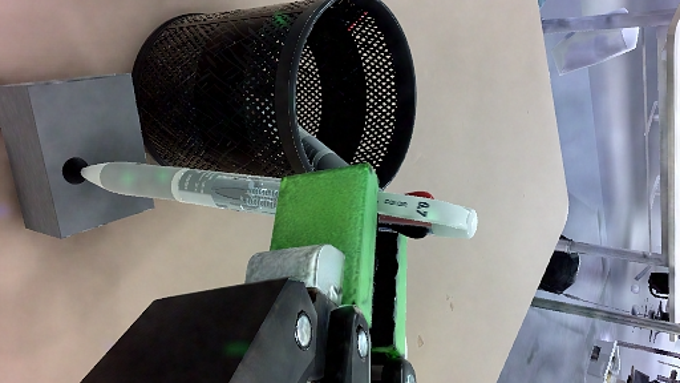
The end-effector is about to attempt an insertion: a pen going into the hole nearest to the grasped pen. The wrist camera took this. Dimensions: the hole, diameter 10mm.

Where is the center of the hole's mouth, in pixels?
(75, 170)
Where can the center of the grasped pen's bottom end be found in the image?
(84, 172)
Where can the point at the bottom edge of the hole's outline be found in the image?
(73, 184)
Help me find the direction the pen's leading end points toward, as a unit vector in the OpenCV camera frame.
[-0.84, -0.10, 0.53]
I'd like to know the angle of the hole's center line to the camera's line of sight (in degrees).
27
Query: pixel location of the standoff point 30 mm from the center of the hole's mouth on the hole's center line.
(121, 177)
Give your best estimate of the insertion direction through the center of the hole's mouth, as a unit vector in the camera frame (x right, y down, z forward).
[-0.79, -0.10, 0.61]
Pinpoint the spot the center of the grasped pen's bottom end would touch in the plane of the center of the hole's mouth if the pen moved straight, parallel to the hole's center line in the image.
(75, 171)
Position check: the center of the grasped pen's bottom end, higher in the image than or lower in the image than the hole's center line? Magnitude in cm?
0.01 cm lower
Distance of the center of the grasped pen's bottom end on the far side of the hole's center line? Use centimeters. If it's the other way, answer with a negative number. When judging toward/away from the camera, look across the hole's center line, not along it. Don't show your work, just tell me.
-0.01
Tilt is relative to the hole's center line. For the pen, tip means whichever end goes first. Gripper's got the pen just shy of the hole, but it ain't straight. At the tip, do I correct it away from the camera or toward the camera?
Away
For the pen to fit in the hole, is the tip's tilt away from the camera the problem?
No
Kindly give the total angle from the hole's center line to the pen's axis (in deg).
6
